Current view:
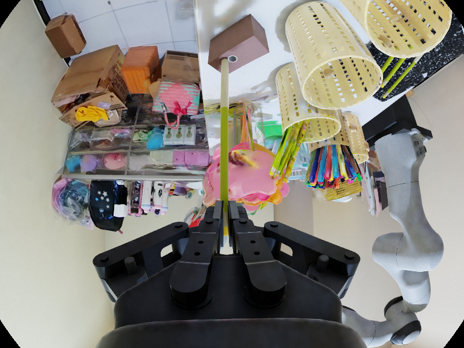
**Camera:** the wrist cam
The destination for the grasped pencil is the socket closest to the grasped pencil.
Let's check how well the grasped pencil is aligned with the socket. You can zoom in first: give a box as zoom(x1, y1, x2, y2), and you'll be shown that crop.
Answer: zoom(180, 20, 280, 120)
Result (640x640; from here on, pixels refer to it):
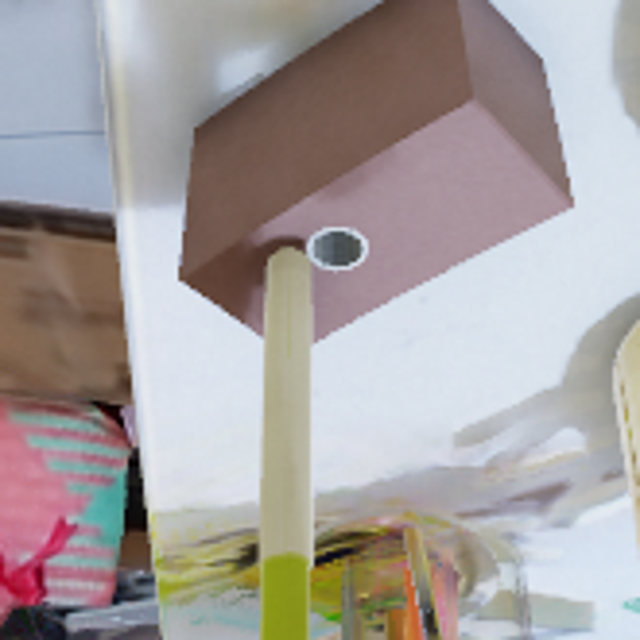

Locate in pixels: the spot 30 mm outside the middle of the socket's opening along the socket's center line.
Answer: (339, 370)

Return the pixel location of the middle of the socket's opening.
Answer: (337, 249)

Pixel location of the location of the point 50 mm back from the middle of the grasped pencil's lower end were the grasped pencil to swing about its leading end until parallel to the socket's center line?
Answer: (284, 479)

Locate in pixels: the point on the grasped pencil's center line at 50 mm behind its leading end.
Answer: (286, 492)

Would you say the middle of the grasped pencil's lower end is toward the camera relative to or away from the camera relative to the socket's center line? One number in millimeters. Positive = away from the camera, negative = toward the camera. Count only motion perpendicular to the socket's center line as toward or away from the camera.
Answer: -0.4

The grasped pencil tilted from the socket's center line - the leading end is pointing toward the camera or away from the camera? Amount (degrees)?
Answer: Toward, 4°

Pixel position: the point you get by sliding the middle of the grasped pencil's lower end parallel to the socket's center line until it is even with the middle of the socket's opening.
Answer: (289, 247)

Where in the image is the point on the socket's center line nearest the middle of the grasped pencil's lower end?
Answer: (337, 259)

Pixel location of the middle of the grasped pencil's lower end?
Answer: (289, 257)
